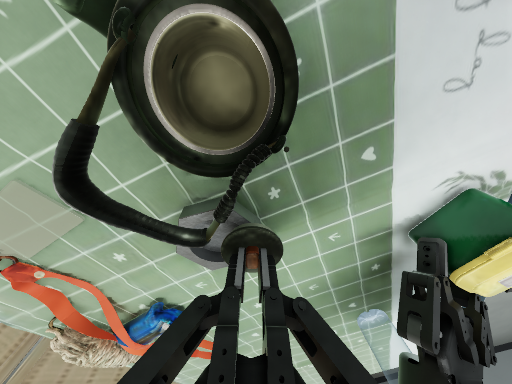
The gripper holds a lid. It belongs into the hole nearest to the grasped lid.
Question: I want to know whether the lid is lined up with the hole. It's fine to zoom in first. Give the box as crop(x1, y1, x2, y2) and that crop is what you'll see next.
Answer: crop(170, 140, 360, 330)
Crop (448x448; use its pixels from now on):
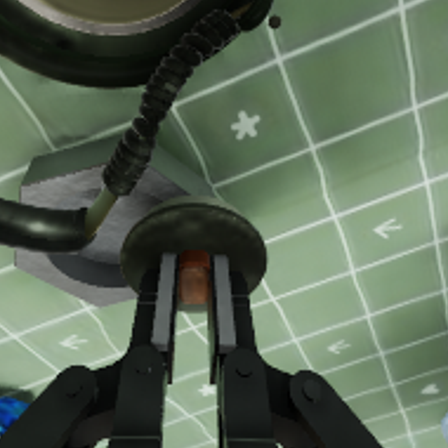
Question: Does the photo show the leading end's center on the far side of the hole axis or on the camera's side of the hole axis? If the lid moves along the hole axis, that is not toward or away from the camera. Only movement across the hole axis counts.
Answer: camera's side
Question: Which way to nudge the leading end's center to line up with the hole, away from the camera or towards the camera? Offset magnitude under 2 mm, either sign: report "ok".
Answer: away
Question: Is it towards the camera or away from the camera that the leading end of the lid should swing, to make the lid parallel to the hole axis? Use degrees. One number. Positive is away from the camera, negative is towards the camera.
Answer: -1
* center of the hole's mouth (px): (114, 241)
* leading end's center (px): (194, 239)
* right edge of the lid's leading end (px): (251, 242)
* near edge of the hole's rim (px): (111, 186)
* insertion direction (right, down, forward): [-0.10, -0.50, 0.86]
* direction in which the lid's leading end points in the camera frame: [-0.01, -0.48, 0.88]
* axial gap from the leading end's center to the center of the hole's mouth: 4 mm
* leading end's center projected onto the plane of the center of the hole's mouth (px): (193, 232)
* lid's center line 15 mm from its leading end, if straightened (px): (197, 268)
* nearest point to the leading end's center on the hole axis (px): (113, 248)
